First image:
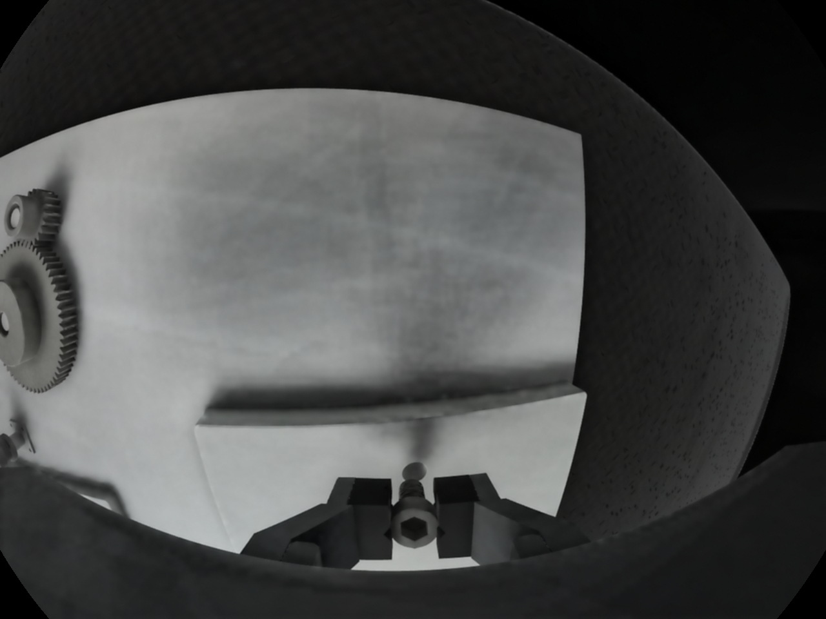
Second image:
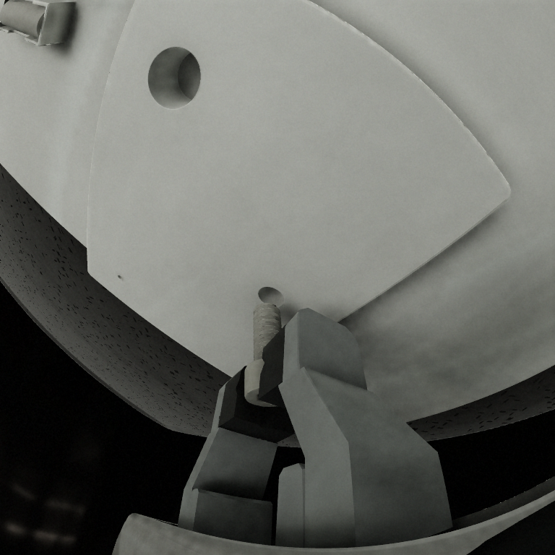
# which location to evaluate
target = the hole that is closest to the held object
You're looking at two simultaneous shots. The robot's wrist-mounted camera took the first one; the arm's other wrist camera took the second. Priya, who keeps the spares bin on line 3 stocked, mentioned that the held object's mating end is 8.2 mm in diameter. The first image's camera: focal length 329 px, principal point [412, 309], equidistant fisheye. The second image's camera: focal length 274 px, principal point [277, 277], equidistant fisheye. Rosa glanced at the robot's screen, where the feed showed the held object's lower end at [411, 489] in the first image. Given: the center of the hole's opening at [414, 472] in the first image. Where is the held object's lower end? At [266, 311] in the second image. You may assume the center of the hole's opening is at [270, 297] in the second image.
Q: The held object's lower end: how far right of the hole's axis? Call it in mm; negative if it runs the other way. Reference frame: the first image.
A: -3.4
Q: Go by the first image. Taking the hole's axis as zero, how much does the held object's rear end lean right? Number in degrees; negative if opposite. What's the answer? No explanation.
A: -5.8
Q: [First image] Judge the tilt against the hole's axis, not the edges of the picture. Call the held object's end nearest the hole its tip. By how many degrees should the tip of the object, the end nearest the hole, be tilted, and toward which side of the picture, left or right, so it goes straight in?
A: 5.8° to the left
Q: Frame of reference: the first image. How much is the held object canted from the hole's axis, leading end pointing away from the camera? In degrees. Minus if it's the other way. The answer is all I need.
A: 20.8
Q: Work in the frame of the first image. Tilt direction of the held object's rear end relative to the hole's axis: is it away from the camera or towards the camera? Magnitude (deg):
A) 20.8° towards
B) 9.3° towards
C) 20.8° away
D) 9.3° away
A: A
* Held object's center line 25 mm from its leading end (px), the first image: [413, 523]
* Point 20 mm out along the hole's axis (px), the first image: [431, 508]
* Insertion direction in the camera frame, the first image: [-0.24, -0.15, 0.96]
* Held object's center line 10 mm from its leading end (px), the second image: [268, 338]
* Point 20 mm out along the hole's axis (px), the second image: [248, 344]
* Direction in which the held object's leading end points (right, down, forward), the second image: [-0.06, -0.66, 0.75]
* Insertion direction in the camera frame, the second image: [0.31, -0.63, 0.71]
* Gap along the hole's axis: 8.9 mm
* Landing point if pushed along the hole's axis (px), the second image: [275, 292]
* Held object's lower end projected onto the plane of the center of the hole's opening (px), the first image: [405, 474]
